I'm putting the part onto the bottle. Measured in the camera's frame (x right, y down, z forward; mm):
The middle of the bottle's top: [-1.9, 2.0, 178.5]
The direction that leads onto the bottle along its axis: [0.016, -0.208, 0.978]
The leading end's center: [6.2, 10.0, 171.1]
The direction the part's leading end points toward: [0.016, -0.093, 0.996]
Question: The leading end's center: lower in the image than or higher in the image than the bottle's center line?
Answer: lower
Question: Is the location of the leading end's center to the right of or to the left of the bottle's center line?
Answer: right
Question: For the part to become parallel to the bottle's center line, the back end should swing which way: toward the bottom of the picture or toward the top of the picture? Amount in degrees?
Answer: 6.7 degrees down
